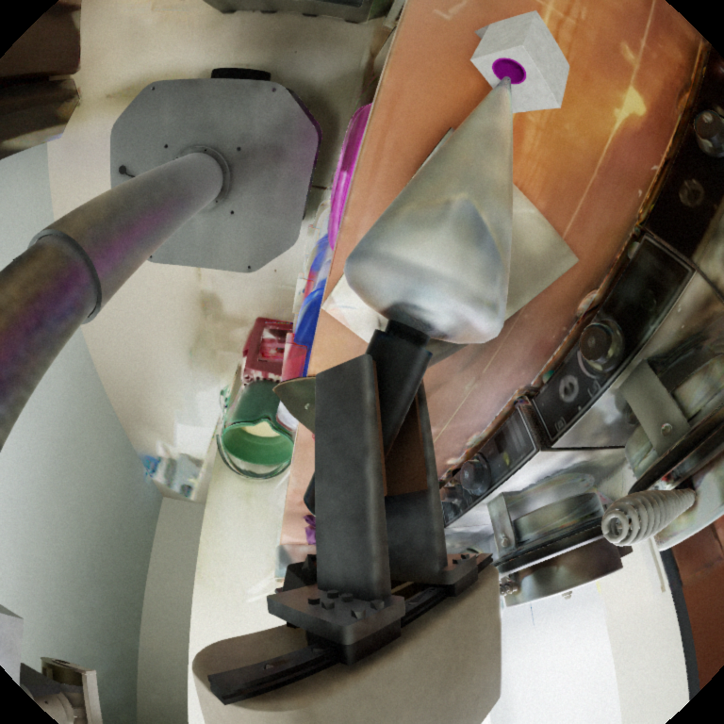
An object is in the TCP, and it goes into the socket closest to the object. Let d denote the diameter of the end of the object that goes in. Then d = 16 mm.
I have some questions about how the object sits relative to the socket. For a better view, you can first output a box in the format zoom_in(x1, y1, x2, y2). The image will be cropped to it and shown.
zoom_in(470, 30, 570, 130)
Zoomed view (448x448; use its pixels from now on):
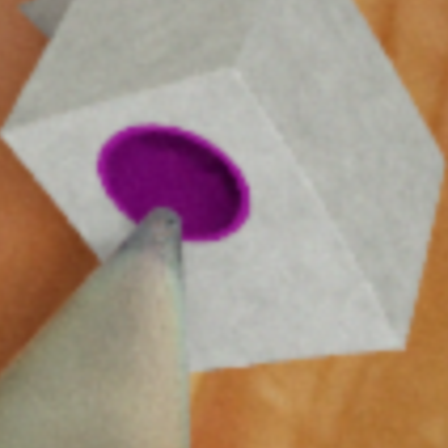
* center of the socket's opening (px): (173, 184)
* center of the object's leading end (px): (167, 211)
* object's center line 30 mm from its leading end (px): (118, 347)
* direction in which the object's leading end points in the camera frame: [0.39, -0.92, -0.06]
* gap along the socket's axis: 4 mm
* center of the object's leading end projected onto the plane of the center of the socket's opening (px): (173, 196)

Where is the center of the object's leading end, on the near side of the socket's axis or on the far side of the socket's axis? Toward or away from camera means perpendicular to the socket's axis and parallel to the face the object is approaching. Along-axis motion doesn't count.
far side

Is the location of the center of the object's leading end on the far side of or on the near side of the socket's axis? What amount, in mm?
far side, 2 mm
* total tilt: 2°
